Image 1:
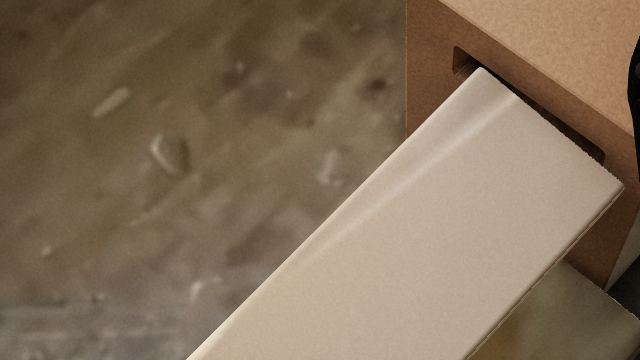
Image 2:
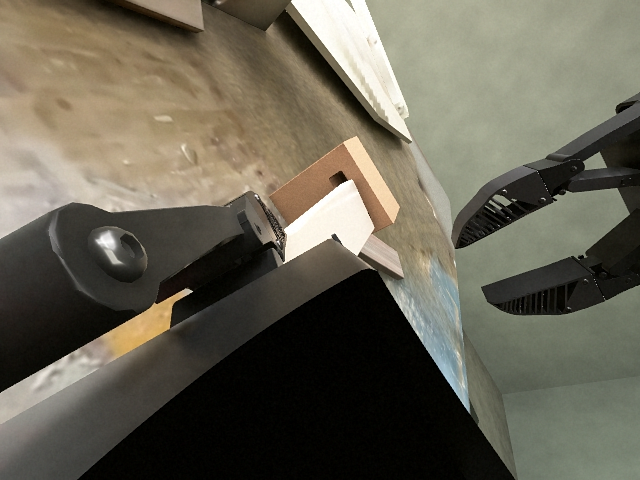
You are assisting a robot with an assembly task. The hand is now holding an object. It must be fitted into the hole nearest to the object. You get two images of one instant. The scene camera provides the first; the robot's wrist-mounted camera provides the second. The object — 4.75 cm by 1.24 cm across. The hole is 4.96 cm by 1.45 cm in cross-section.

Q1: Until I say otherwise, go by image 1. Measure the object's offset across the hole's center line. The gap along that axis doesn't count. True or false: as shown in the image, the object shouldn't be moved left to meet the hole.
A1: False
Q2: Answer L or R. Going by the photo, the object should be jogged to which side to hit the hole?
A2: L
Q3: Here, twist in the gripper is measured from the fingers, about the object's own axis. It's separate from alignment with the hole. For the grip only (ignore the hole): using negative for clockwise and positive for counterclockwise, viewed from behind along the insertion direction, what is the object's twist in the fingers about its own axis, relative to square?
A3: -2°
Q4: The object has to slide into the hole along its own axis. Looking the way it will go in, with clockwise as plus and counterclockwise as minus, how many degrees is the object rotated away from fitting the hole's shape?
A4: +8°
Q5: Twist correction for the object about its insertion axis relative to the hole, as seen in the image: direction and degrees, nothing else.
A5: counterclockwise 8°
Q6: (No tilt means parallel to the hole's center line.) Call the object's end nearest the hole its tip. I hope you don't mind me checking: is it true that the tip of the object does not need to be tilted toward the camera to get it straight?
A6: Yes
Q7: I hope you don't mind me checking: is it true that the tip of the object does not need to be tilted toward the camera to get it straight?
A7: Yes
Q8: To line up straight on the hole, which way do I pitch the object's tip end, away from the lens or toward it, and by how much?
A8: Away from the lens, 4°
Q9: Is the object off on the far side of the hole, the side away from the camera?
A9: No
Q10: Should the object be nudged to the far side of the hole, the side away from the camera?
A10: Yes
